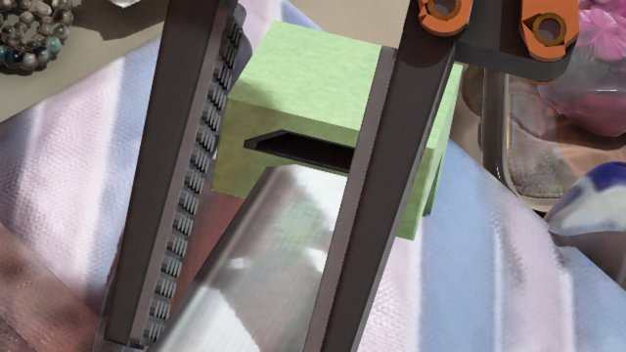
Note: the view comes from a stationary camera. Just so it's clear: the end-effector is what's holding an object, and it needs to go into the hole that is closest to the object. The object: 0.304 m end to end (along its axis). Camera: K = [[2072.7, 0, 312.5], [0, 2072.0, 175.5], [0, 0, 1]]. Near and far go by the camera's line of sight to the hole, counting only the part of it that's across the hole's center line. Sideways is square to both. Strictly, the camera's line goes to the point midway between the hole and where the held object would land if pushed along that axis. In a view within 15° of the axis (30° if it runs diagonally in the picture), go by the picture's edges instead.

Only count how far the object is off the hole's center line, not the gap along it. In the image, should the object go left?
Yes
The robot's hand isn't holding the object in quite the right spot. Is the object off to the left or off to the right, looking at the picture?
It's off to the right.
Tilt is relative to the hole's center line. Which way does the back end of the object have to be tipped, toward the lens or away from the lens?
Away from the lens
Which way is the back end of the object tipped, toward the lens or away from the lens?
Toward the lens
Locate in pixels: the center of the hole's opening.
(324, 153)
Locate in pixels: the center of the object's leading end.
(330, 179)
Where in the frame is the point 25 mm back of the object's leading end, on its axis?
(313, 211)
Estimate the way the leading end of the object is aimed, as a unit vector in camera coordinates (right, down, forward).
[0.16, -0.28, 0.95]
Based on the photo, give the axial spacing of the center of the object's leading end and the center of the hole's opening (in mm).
14 mm
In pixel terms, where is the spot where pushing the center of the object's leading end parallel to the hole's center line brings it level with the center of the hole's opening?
(340, 157)
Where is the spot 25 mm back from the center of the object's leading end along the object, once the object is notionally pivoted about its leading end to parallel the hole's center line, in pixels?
(311, 222)
